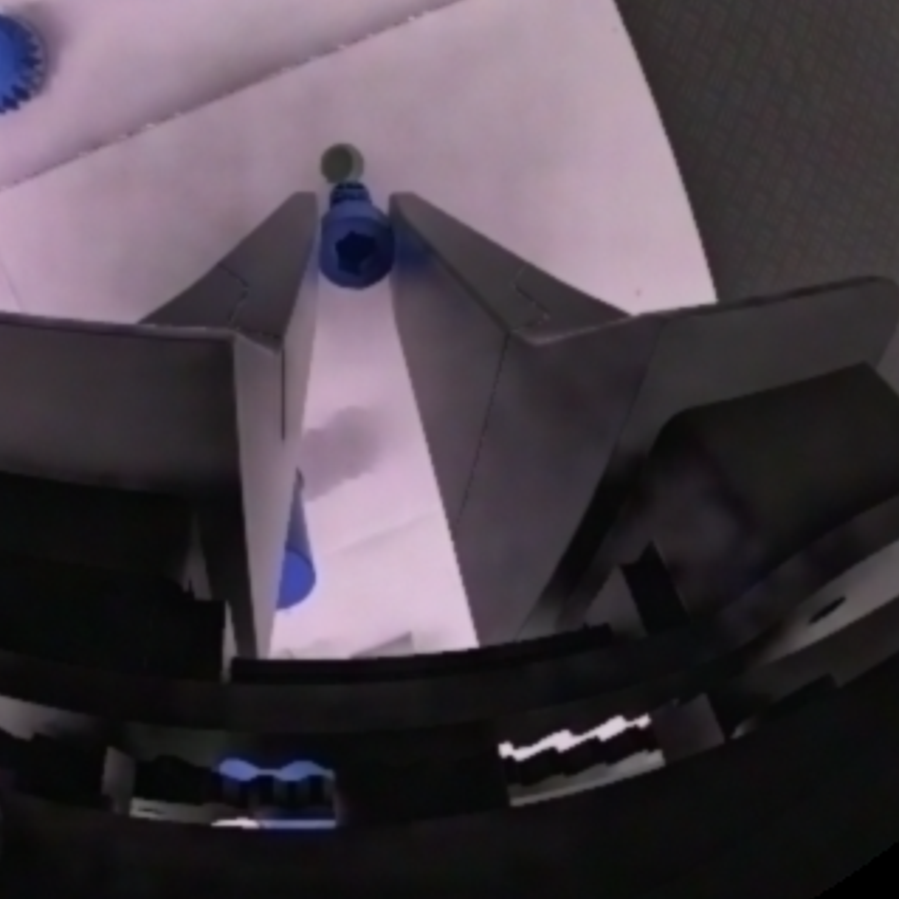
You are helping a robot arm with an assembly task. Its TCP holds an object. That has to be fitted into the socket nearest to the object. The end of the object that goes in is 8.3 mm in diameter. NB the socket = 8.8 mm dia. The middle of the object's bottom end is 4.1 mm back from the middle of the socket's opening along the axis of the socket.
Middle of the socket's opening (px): (341, 165)
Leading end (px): (349, 199)
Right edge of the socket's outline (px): (363, 165)
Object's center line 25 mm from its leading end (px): (353, 248)
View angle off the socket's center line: 8°
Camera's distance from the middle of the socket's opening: 13.4 cm
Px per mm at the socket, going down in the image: 4.9
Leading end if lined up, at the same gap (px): (344, 165)

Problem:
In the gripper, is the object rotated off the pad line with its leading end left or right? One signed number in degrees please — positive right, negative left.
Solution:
3

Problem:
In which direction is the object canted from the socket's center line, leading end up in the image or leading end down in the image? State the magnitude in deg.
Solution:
Up, 14°

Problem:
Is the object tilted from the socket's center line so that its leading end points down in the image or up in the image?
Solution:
Up

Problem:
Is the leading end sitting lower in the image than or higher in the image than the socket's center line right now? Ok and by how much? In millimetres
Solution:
Lower, 6.8 mm

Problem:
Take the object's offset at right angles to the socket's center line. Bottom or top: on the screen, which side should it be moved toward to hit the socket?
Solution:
top

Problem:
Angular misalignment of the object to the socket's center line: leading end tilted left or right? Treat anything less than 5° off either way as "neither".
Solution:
Right

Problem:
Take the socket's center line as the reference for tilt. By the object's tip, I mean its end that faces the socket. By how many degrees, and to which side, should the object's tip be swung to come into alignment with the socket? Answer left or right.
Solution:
7 degrees, left
